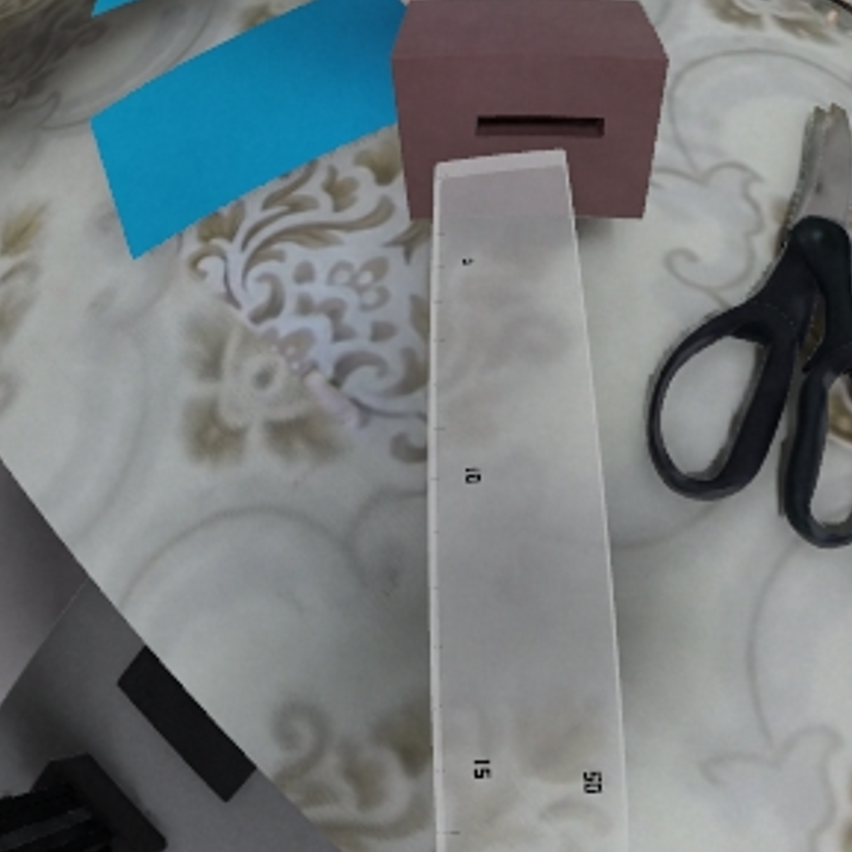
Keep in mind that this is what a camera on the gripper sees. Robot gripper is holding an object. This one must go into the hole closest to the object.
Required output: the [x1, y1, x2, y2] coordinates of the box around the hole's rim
[474, 116, 604, 138]
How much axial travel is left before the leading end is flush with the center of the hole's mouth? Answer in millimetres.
12.2 mm
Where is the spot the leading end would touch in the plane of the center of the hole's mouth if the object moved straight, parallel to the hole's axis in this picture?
[500, 139]
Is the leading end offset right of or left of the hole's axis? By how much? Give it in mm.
9.6 mm left
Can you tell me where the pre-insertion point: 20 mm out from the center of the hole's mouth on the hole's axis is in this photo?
[543, 164]
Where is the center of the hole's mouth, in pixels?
[539, 126]
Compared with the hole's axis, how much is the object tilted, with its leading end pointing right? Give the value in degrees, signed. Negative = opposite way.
-1
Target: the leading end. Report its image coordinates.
[500, 162]
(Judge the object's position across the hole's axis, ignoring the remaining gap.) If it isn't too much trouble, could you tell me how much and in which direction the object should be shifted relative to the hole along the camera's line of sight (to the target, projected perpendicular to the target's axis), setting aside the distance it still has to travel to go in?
3.5 mm toward the camera
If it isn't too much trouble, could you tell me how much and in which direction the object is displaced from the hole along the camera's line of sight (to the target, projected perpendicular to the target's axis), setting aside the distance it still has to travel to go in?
3.5 mm away from the camera
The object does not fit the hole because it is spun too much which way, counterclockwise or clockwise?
counterclockwise
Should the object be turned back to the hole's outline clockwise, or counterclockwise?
clockwise
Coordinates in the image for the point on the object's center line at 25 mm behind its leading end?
[504, 231]
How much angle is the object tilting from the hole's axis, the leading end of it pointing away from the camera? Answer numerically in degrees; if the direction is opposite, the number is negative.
-8
